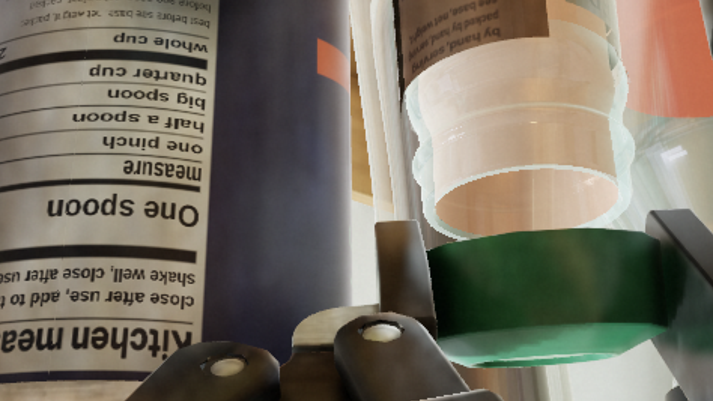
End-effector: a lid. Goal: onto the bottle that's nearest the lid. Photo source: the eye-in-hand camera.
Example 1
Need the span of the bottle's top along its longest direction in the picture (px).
211
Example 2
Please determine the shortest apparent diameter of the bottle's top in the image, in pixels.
80
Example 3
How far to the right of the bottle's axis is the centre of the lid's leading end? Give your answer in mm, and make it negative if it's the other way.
0.1
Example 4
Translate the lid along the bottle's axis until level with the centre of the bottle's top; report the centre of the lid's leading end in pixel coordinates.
(527, 209)
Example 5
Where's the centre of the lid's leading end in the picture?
(531, 254)
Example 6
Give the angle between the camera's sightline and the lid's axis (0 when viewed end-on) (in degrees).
80.1
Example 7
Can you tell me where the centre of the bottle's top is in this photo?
(526, 209)
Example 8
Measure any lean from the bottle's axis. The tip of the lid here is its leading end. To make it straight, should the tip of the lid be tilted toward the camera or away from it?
The tip should be tilted 10.1° away from the camera.
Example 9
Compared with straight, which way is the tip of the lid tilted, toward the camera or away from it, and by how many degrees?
Toward the camera, 10.1°
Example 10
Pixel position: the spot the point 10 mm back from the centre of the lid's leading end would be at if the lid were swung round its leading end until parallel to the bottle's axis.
(536, 312)
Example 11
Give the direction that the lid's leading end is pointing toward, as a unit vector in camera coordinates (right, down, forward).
[-0.06, -0.97, 0.23]
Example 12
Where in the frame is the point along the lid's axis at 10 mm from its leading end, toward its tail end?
(537, 314)
